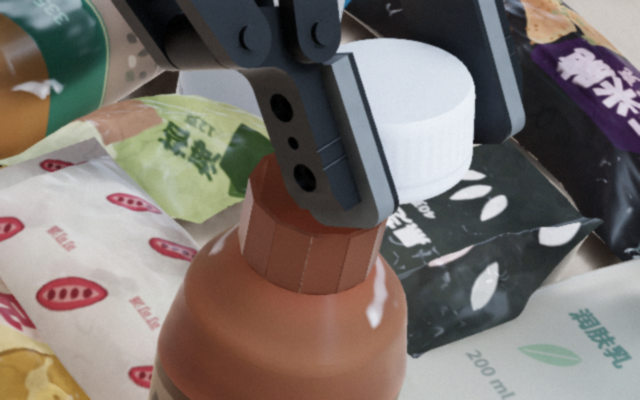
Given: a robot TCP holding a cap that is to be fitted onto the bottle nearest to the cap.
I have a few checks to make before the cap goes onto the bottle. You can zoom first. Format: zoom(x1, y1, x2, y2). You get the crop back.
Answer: zoom(190, 0, 580, 390)
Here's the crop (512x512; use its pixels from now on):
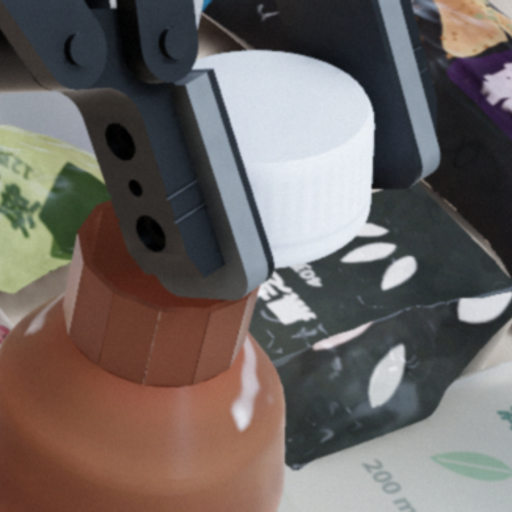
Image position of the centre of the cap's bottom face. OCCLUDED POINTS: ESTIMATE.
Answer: (257, 208)
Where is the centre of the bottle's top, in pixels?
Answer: (171, 250)
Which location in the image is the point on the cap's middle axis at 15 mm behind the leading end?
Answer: (258, 134)
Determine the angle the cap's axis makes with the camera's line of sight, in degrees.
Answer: 57
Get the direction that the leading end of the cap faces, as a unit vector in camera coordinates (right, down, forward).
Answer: [0.00, 0.82, 0.57]
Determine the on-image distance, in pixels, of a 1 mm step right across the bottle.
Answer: 5.7
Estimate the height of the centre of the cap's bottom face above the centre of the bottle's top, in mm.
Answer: 11.3
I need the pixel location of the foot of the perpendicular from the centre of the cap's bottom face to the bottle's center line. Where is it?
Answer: (182, 201)
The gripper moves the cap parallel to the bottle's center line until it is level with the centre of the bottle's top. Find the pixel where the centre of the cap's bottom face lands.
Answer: (244, 257)
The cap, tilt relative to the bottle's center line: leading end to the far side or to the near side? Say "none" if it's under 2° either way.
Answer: Near side
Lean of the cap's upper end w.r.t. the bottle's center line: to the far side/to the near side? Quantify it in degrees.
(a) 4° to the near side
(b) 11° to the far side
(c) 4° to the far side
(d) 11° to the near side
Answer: c
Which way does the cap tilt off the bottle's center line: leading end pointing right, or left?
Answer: Right
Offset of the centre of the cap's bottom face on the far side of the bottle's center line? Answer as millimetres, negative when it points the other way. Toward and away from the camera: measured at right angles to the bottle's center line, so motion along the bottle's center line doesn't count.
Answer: 3.0
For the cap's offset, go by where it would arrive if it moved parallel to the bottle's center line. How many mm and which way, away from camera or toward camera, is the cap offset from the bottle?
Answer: 3.0 mm away from the camera.
